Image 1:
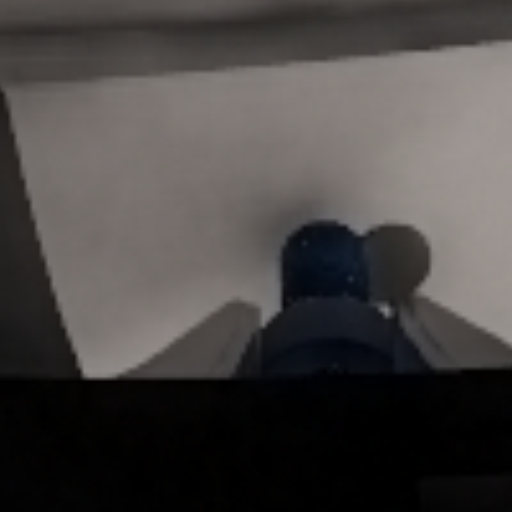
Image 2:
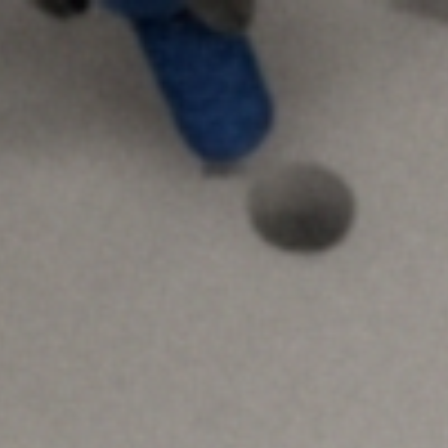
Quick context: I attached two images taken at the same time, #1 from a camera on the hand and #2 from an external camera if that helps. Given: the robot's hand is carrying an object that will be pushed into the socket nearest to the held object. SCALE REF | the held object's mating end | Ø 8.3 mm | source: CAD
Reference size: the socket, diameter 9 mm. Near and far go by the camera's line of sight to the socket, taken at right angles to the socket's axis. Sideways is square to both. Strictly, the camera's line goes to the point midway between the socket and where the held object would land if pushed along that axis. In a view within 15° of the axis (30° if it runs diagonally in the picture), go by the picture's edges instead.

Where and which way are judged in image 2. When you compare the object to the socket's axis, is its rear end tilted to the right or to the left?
left

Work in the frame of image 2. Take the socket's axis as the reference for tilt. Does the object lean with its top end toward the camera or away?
away

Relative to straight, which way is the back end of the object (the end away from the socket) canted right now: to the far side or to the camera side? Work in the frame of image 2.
Far side

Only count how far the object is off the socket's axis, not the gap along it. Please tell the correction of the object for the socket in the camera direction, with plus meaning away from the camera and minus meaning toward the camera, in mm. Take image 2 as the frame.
-6 mm

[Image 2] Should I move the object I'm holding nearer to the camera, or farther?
I should move it nearer.

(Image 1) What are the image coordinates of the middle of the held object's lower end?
[322, 256]

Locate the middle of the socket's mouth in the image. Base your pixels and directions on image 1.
[387, 264]

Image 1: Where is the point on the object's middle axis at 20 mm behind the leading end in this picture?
[328, 355]

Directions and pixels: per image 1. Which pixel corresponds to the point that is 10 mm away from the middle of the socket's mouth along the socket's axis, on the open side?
[421, 307]

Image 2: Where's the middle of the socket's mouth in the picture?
[301, 206]

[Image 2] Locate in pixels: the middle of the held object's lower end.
[228, 122]

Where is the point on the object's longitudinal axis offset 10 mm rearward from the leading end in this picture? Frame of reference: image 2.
[194, 42]

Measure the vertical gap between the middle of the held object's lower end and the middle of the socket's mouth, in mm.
3 mm

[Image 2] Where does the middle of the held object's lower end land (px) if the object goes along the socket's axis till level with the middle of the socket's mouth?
[228, 145]

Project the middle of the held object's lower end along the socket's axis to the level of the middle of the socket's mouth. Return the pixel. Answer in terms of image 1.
[312, 242]

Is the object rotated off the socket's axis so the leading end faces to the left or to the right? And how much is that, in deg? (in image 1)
right, 13 degrees

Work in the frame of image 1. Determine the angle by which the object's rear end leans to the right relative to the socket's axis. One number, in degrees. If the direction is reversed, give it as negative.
-13
